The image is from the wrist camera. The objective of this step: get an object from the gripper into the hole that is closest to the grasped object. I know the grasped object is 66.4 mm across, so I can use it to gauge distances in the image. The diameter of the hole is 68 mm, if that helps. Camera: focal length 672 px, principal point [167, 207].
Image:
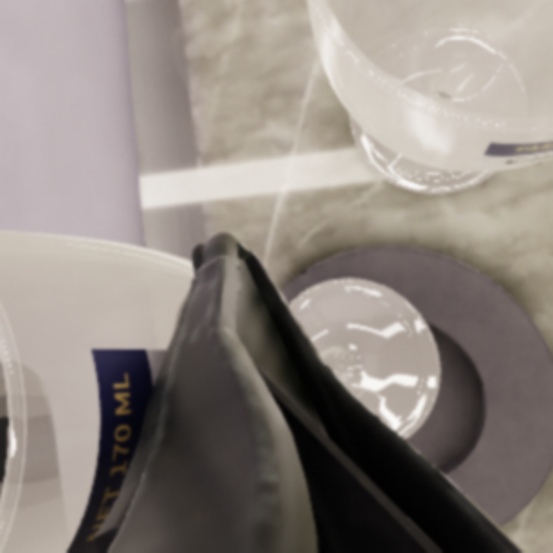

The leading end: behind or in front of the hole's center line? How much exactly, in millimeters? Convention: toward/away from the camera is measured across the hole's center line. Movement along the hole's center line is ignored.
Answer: In front, 13.1 mm

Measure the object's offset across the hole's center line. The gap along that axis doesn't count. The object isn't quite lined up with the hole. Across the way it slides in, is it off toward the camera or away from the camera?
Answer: toward

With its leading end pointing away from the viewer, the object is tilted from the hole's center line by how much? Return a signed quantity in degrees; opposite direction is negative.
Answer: 10.4

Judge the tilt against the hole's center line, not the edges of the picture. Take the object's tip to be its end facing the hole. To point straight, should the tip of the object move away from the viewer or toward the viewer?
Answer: toward

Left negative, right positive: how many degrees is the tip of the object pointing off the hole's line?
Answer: 11.7°

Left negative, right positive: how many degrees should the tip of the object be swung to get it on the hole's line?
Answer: -11.7°

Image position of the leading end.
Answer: [350, 363]

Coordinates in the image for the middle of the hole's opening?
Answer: [392, 399]

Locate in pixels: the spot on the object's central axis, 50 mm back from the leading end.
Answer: [311, 367]

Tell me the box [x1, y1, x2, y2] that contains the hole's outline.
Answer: [305, 315, 485, 484]

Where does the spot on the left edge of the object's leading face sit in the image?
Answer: [271, 345]

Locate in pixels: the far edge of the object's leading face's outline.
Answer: [333, 447]

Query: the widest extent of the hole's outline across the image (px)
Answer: 185 px

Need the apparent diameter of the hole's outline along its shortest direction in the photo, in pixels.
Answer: 164 px

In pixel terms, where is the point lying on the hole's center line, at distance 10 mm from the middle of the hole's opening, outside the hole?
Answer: [391, 407]

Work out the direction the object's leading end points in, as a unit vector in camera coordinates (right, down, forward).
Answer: [0.49, 0.17, 0.86]

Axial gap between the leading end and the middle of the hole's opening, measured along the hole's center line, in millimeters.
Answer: 8.7 mm

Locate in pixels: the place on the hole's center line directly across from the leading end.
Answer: [391, 406]

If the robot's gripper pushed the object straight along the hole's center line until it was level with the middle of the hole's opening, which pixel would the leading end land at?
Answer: [351, 357]
